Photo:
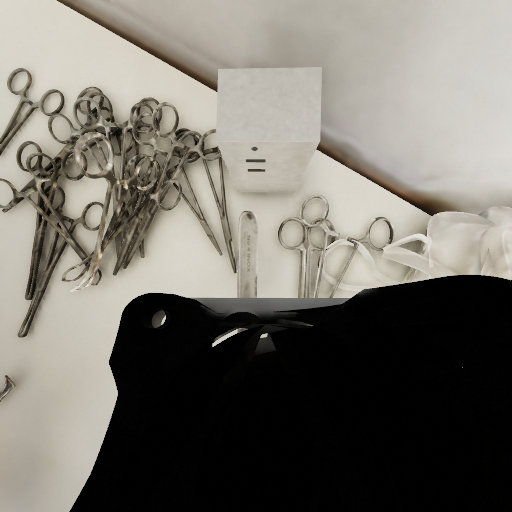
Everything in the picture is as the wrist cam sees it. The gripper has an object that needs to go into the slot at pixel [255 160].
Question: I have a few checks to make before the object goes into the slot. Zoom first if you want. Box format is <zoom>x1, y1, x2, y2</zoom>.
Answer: <zoom>190, 100, 350, 260</zoom>
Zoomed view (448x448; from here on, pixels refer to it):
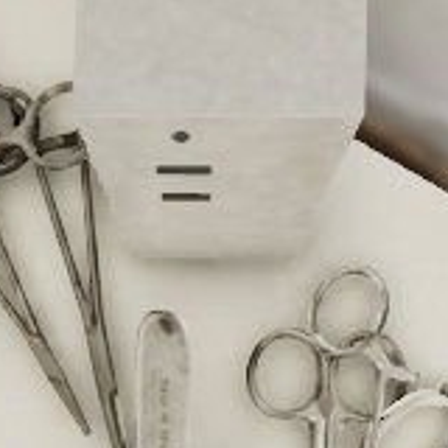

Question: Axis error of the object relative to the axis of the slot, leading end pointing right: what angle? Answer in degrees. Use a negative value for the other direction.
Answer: -1

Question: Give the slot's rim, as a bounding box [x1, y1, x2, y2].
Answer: [154, 165, 211, 175]

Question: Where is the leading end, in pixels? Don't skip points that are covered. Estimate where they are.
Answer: (163, 312)

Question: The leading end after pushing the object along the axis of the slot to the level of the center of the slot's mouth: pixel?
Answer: (167, 163)

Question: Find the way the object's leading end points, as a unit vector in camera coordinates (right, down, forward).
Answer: [0.01, -1.00, 0.09]

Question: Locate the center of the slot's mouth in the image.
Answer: (183, 170)

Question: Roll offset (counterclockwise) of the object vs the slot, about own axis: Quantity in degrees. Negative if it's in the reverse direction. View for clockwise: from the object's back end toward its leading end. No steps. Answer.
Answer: -18

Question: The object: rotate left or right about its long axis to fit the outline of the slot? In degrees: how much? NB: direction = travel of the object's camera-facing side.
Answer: 18° left

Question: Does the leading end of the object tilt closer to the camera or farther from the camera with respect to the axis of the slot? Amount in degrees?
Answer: 4° farther

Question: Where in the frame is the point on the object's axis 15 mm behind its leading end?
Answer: (162, 377)

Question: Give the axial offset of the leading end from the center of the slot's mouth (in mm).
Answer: 34.1

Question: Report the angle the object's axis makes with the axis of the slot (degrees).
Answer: 5
